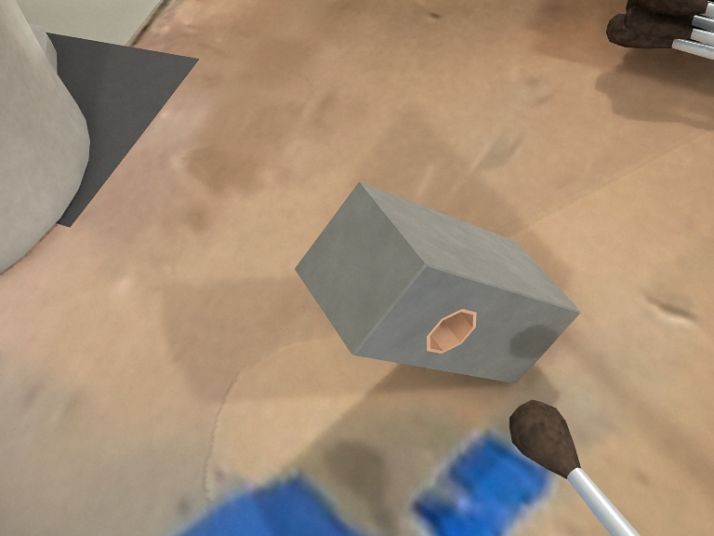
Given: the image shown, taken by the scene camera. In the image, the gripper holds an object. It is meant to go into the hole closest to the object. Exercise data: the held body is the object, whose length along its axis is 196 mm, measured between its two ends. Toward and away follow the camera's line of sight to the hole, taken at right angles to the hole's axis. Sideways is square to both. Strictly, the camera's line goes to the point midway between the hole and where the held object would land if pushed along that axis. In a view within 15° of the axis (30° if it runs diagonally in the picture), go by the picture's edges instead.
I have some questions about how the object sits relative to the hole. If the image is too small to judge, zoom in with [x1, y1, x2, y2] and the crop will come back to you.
[320, 186, 670, 536]
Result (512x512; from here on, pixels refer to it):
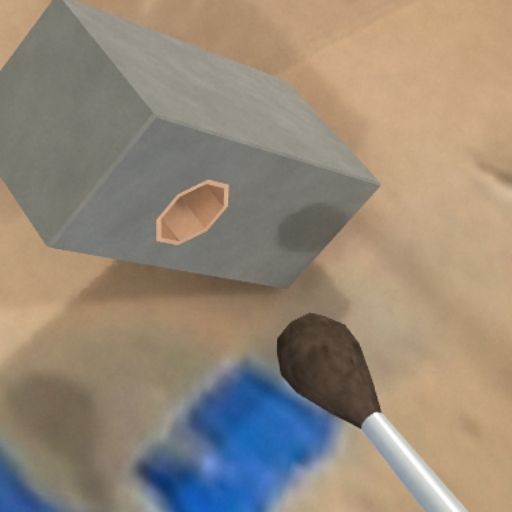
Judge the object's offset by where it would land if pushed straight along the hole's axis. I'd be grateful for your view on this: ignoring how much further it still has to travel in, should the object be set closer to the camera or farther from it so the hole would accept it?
farther
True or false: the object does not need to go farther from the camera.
False
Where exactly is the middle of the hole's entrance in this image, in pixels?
x=192, y=213
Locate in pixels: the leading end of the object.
x=294, y=327
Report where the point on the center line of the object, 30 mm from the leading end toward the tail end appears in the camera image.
x=414, y=473
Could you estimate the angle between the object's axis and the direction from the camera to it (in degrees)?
61°
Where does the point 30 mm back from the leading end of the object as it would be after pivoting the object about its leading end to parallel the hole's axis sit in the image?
x=415, y=481
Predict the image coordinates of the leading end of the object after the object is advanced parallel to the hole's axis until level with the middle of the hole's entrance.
x=192, y=197
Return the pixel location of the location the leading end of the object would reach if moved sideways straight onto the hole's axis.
x=292, y=341
